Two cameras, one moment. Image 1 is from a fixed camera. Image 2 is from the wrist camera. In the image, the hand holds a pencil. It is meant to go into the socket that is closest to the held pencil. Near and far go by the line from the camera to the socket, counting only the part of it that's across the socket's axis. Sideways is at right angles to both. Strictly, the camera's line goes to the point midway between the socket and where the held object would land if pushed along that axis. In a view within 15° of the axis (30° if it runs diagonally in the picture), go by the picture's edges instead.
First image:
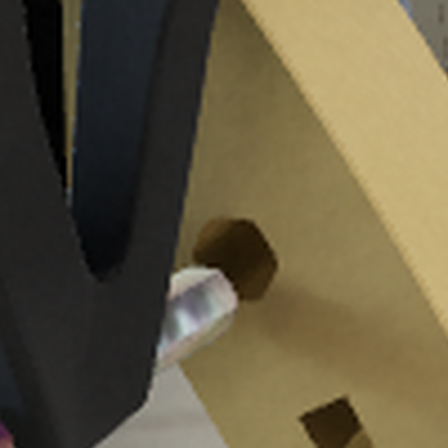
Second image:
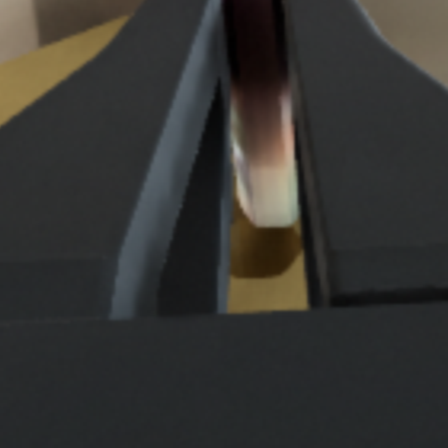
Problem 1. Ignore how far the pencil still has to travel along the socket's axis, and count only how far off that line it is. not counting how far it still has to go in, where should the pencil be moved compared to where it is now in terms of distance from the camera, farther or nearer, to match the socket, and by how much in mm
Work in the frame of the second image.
nearer, 3 mm
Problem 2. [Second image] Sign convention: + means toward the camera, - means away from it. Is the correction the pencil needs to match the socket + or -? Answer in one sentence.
The correction is +.
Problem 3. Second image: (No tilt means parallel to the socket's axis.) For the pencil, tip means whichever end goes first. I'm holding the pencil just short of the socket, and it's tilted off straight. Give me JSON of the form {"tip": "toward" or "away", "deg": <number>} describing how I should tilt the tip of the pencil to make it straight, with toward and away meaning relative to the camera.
{"tip": "toward", "deg": 6.9}
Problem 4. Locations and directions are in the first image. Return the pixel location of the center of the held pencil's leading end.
[208, 300]
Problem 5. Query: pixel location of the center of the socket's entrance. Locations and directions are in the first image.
[234, 259]
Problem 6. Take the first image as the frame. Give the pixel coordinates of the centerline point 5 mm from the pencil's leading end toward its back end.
[184, 313]
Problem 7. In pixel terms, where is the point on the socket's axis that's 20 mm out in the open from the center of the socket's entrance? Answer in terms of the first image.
[136, 337]
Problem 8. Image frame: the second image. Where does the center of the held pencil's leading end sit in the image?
[274, 204]
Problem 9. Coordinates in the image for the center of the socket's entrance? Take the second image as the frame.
[258, 247]
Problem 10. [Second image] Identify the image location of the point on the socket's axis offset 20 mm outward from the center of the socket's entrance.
[244, 108]
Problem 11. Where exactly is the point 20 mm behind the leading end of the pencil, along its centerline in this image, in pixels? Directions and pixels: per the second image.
[263, 80]
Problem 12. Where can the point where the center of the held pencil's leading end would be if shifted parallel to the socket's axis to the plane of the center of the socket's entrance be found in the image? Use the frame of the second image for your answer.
[276, 224]
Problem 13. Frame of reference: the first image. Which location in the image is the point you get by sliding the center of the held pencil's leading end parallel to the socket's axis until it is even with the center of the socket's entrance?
[221, 289]
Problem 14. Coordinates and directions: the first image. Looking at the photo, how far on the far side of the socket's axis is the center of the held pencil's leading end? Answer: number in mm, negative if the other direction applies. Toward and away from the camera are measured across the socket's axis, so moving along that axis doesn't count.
+4
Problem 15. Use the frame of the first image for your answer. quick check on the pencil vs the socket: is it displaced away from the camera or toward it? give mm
away from the camera, 4 mm
